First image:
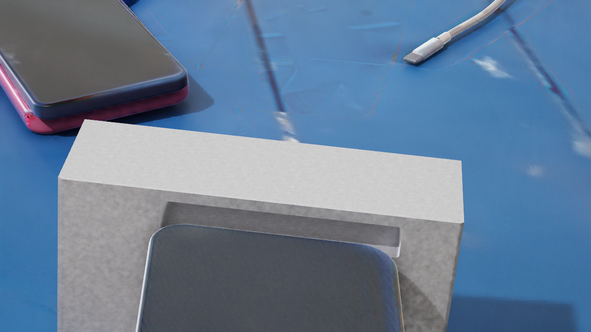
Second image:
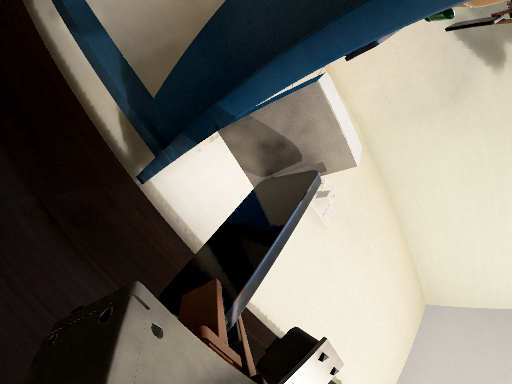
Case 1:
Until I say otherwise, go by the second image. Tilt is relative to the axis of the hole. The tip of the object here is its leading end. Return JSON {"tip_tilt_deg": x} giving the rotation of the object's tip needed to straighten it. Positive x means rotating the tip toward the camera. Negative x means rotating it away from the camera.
{"tip_tilt_deg": -3}

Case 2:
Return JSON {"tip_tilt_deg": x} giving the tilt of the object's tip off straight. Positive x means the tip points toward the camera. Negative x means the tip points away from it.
{"tip_tilt_deg": 3}

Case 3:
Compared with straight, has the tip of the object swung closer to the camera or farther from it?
closer

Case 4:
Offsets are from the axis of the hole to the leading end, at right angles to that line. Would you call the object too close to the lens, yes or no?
Yes

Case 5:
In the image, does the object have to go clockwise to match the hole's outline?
No.

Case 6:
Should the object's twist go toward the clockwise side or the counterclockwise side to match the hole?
counterclockwise

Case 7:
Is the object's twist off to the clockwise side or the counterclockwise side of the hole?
clockwise

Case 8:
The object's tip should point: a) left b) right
a
